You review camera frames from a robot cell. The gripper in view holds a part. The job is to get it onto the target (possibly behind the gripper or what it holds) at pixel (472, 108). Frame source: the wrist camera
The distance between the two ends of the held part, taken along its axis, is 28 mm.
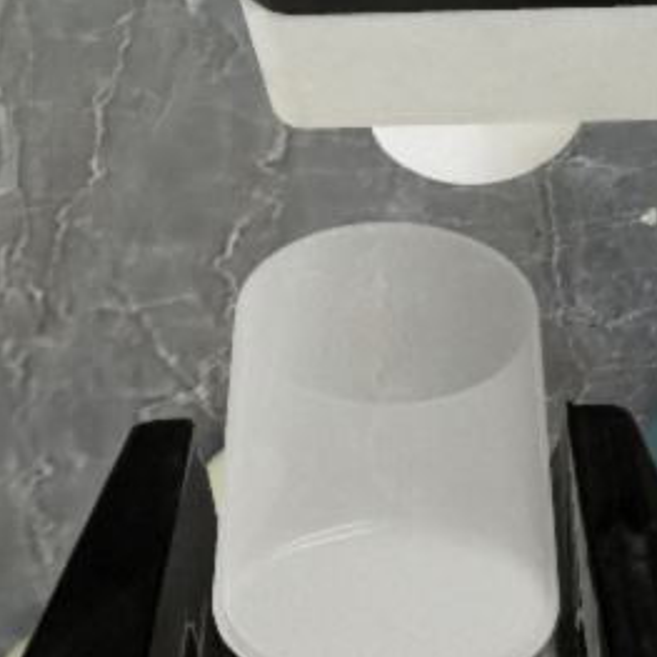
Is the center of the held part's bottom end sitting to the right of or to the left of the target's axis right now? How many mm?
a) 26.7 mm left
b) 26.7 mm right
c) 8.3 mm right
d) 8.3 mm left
d
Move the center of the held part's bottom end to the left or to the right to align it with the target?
right
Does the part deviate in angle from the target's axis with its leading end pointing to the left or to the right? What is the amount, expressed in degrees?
0°
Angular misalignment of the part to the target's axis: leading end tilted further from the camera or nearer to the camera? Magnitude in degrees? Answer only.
nearer, 8°
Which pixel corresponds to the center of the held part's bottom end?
[387, 320]
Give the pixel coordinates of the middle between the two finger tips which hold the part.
[384, 478]
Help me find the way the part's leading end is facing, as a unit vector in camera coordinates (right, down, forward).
[0.00, -0.72, 0.69]
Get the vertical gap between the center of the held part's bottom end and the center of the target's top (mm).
30.2 mm
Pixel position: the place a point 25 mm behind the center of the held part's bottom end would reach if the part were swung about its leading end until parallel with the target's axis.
[384, 564]
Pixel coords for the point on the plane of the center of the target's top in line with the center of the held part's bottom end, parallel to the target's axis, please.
[388, 105]
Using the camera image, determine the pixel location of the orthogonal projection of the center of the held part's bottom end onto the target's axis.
[485, 322]
